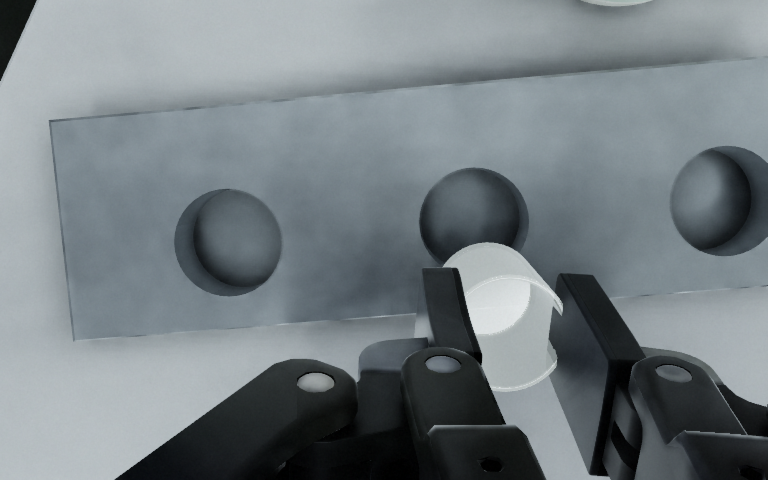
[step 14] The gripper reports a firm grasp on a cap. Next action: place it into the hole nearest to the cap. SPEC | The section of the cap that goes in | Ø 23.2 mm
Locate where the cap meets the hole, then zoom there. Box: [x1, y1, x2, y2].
[300, 20, 690, 410]
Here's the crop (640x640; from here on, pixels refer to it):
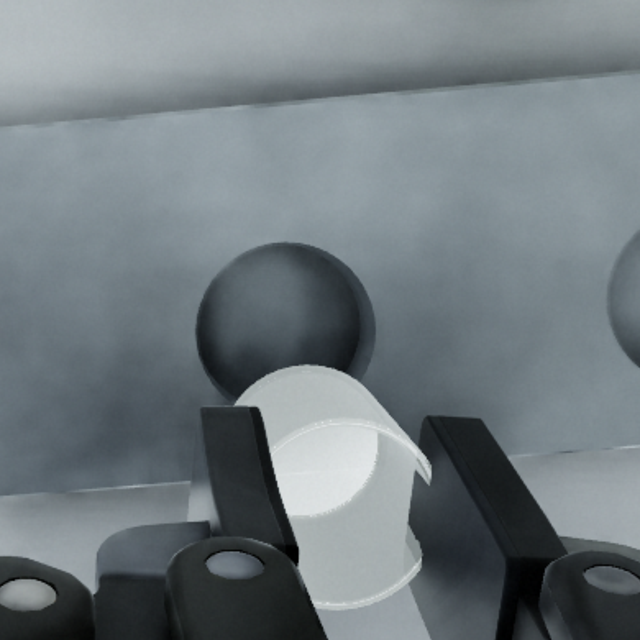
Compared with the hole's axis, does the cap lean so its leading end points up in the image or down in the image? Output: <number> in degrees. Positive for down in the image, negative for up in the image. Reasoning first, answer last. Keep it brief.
Leading end at x=303, y=444
20 mm back along its center line: x=328, y=492
If it were straight, that would be at x=317, y=465
The difference has a component of 27.1 px down in the image
At about 8.15 px/mm, that's 27.1 / 8.15 = 3.3 mm
Its back end leans asin(3.3 / 20) = 9° that way, so its leading end points up in the image
So: -9
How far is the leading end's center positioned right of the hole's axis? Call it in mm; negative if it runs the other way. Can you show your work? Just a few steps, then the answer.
Leading end at x=303, y=444, hole at x=285, y=331
Gap along the axis ≈ 4.4 mm
Pushed straight in, it lands at x=300, y=440
Its miss has a component of 16.2 px right
Scale that way ≈ 7.26 px/mm
Offset = 16.2 / 7.26 = 2.2 mm
So: 2.2
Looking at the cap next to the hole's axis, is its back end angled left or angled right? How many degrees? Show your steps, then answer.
Leading end at x=303, y=444
20 mm back along its center line: x=328, y=492
If it were straight, that would be at x=317, y=465
The difference has a component of 12.0 px right
At about 8.25 px/mm, that's 12.0 / 8.25 = 1.5 mm
Its back end leans asin(1.5 / 20) = 4° that way, so its leading end points left
So: right, 4°
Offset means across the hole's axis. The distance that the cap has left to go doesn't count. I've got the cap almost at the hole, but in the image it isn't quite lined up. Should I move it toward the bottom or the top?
top
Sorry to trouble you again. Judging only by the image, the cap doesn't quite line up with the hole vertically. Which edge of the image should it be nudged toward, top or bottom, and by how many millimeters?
Top, 15.0 mm
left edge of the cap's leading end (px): x=220, y=445
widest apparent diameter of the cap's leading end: 168 px
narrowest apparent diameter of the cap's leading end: 158 px
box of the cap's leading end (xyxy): [220, 363, 386, 522]
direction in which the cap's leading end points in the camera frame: [-0.04, -0.24, 0.97]
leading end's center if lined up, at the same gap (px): x=287, y=333
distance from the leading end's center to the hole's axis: 15.2 mm
